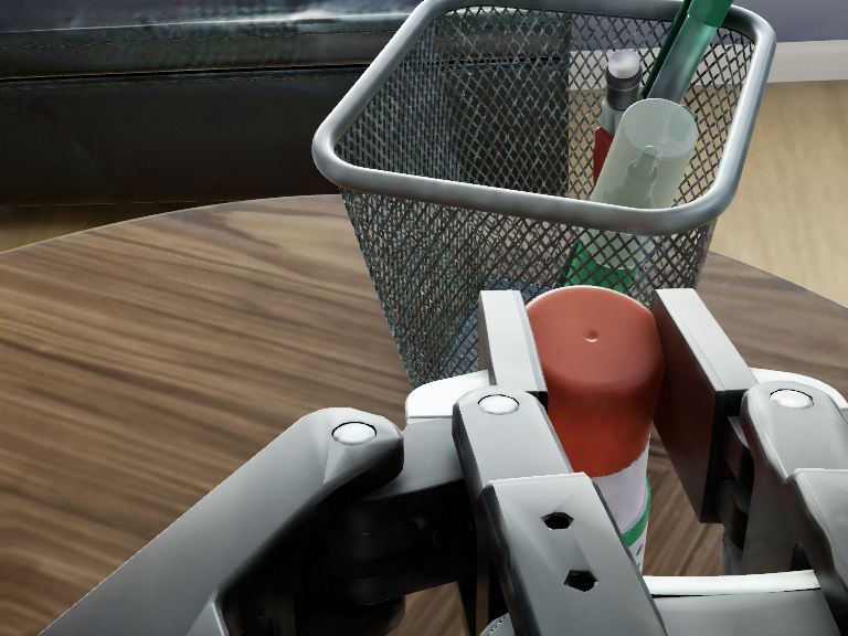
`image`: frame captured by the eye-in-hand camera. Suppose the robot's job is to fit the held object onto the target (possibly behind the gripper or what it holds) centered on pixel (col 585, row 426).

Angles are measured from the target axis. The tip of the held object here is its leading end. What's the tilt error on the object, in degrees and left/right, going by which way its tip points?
6° left
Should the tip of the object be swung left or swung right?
It should be swung right.
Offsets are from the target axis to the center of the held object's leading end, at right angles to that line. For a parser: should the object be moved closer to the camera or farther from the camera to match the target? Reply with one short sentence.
It should be moved farther from the camera.
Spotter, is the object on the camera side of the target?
Yes
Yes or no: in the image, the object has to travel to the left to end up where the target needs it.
No
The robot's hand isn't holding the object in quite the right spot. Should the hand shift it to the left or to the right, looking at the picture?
It should shift it to the right.
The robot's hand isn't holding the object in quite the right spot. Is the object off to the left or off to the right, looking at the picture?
It's off to the left.
